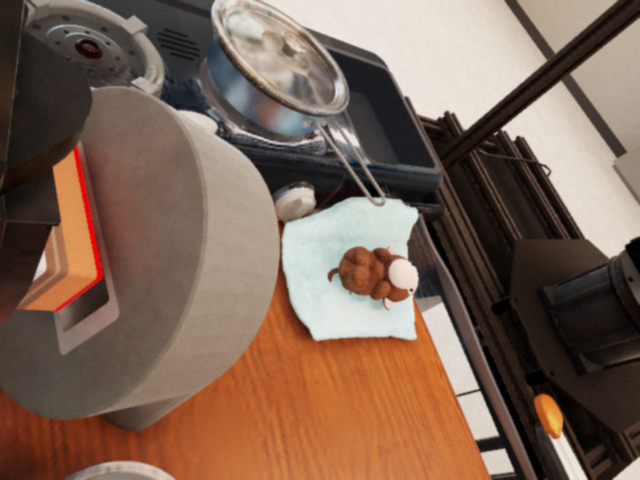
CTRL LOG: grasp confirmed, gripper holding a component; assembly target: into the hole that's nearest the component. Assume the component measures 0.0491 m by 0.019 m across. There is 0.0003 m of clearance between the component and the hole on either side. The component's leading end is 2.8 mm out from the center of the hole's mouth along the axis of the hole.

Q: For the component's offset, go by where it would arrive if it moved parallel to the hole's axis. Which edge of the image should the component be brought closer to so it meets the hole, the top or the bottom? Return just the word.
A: bottom
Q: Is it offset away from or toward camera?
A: Toward
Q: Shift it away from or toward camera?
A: Away
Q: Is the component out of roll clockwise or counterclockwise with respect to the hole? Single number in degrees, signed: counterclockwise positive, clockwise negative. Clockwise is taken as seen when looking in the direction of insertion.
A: 1
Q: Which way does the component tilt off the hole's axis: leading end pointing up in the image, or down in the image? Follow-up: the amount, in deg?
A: 1° down
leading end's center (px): (69, 221)
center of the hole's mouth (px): (71, 242)
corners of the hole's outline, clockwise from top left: (38, 189), (79, 158), (110, 304), (62, 333)
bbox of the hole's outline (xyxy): [38, 158, 110, 333]
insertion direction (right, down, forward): [0.40, 0.17, 0.90]
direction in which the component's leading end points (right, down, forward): [0.41, 0.20, 0.89]
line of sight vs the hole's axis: 55°
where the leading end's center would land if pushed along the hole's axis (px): (78, 223)
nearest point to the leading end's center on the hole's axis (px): (62, 240)
